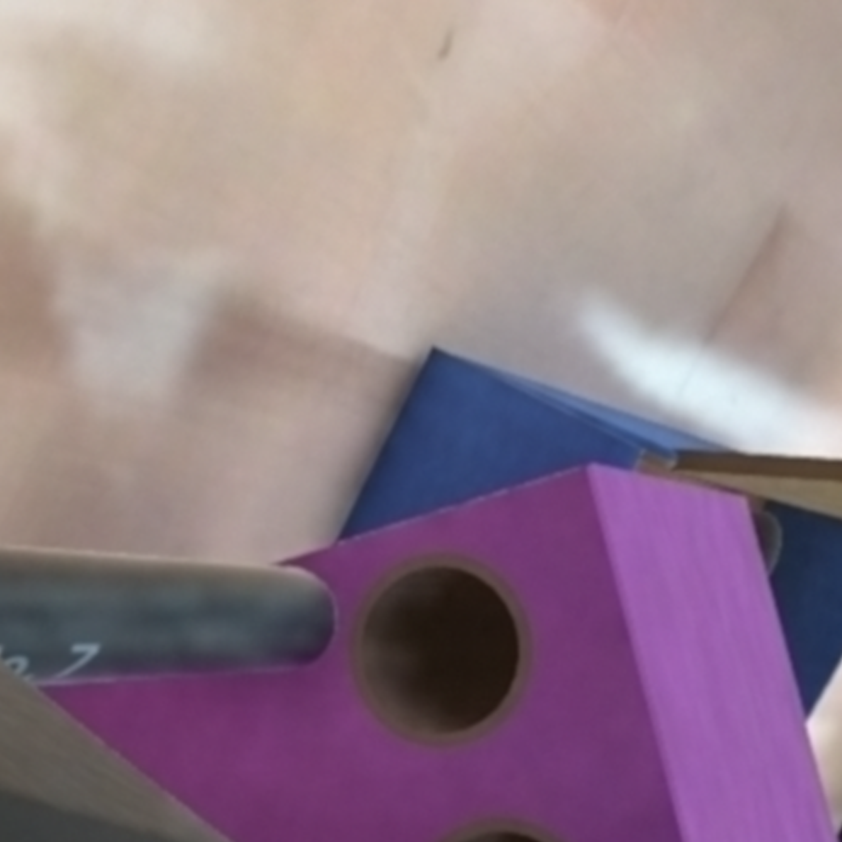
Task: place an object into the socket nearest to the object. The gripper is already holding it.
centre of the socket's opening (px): [438, 650]
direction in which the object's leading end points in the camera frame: [0.51, -0.01, 0.86]
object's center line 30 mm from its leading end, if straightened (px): [74, 617]
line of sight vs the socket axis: 22°
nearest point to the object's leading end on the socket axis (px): [344, 652]

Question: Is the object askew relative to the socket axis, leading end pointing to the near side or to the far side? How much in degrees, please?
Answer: far side, 2°

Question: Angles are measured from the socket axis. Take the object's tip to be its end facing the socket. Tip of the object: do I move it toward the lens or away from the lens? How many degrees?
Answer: Toward the lens, 2°

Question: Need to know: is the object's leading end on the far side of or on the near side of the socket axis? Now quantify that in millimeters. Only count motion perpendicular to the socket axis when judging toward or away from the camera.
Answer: far side, 3.3 mm

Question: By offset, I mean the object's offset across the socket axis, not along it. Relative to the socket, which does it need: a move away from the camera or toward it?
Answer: toward
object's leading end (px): [301, 619]
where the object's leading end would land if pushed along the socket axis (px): [398, 619]
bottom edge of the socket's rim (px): [439, 734]
